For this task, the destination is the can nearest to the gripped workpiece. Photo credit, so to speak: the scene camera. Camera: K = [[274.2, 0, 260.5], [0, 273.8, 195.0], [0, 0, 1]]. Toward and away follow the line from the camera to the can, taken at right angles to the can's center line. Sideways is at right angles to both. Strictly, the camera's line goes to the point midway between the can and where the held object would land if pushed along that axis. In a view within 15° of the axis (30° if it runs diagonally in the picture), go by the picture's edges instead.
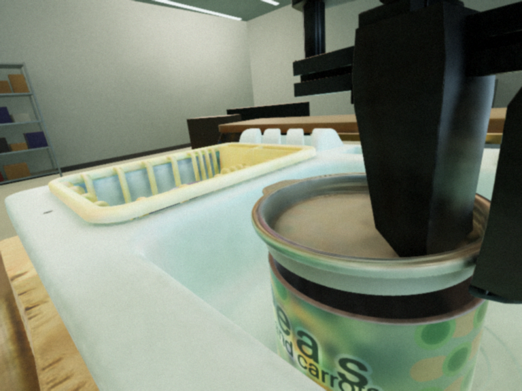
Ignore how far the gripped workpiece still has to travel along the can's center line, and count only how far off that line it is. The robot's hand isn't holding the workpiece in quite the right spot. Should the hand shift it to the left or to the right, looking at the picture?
It should shift it to the right.

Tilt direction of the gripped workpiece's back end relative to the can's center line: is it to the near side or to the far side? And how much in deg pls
1° to the near side

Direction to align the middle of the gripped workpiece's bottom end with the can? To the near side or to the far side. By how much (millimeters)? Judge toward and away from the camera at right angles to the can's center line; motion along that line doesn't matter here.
3 mm to the far side

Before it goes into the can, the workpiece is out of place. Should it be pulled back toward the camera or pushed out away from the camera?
Pushed out

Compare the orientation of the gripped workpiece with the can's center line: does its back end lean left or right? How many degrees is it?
0°
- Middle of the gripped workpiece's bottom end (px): (360, 230)
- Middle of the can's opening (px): (365, 248)
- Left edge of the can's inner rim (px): (276, 240)
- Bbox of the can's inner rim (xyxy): [273, 212, 485, 318]
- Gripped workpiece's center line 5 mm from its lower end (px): (361, 215)
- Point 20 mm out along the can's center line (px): (367, 189)
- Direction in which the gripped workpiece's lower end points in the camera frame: [0.10, 0.94, 0.33]
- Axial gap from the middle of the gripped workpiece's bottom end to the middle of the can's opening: 8 mm
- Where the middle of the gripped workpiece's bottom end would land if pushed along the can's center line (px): (360, 253)
